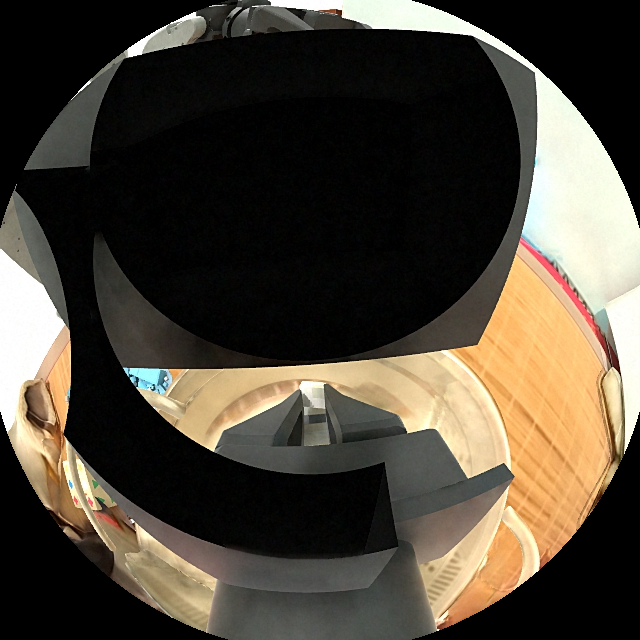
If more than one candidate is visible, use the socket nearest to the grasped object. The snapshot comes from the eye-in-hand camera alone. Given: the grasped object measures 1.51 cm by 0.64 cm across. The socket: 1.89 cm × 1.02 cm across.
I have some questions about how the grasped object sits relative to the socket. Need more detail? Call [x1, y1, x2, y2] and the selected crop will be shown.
[270, 350, 380, 460]
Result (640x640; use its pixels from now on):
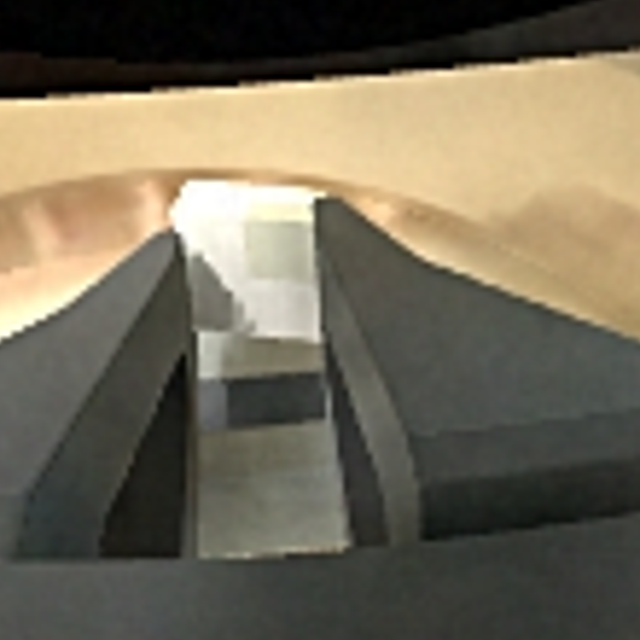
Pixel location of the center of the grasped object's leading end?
[261, 318]
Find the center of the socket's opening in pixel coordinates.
[264, 400]
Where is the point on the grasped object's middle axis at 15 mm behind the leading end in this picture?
[249, 202]
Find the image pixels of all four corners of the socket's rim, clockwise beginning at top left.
[185, 382], [339, 368], [348, 418], [185, 432]
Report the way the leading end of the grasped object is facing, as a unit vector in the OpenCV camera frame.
[0.07, 0.96, 0.26]
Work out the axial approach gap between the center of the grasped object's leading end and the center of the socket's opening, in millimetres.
17 mm
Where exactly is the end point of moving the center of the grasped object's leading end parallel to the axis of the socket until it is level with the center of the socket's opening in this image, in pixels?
[273, 441]
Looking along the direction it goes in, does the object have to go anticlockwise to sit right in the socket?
Yes
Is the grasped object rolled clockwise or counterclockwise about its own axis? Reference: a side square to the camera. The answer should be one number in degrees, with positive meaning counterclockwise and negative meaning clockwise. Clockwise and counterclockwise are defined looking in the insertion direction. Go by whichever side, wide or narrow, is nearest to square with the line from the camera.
-18
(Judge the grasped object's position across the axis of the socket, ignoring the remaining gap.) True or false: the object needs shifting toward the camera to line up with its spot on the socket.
False
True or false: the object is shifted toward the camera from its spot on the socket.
True
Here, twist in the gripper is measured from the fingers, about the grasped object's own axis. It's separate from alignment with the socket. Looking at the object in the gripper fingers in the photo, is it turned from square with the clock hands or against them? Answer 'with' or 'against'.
with
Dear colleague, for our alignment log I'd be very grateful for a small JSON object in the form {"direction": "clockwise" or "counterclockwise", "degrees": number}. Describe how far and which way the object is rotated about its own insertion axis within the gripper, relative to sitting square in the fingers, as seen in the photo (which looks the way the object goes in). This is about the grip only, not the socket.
{"direction": "clockwise", "degrees": 16}
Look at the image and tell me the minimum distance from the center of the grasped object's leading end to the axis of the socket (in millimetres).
8 mm
